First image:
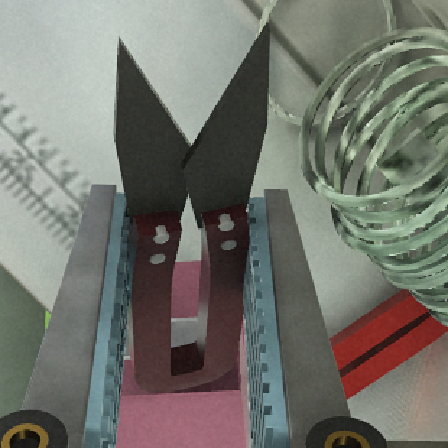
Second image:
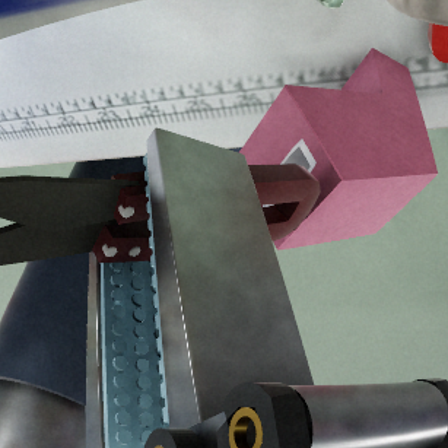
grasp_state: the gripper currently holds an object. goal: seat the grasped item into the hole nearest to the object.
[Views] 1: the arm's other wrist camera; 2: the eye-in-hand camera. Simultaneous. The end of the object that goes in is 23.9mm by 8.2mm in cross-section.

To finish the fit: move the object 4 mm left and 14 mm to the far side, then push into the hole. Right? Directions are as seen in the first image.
No. Swing the object's back end 5 deg left and 6 deg to the far side, pivoting on its leading end. Turn it 13 deg clockwise, as seen from its back end. Then make that move, and guide it straight in.
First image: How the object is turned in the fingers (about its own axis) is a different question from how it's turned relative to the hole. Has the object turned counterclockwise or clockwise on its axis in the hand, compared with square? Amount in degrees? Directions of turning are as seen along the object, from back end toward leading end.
Counterclockwise, 14 deg
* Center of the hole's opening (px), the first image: (157, 338)
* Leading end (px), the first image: (182, 374)
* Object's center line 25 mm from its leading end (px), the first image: (184, 324)
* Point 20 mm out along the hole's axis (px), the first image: (148, 292)
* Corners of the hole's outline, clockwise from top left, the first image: (109, 324), (207, 319), (207, 351), (107, 356)
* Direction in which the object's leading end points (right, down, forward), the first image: [-0.05, 0.62, 0.78]
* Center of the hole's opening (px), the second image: (284, 180)
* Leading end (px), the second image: (304, 201)
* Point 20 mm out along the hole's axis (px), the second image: (235, 183)
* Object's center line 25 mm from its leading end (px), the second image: (246, 207)
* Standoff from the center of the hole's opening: 4 mm
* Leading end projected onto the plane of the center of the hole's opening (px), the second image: (313, 200)
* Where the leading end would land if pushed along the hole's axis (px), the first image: (184, 383)
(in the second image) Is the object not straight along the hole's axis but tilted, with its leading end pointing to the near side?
No
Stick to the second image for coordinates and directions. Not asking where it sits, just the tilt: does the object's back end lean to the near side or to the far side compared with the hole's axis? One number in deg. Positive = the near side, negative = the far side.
+8
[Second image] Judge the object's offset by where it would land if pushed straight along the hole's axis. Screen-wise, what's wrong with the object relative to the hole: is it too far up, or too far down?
It's too far down on the screen.
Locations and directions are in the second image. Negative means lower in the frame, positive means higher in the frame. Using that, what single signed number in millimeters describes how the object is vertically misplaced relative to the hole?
-7 mm
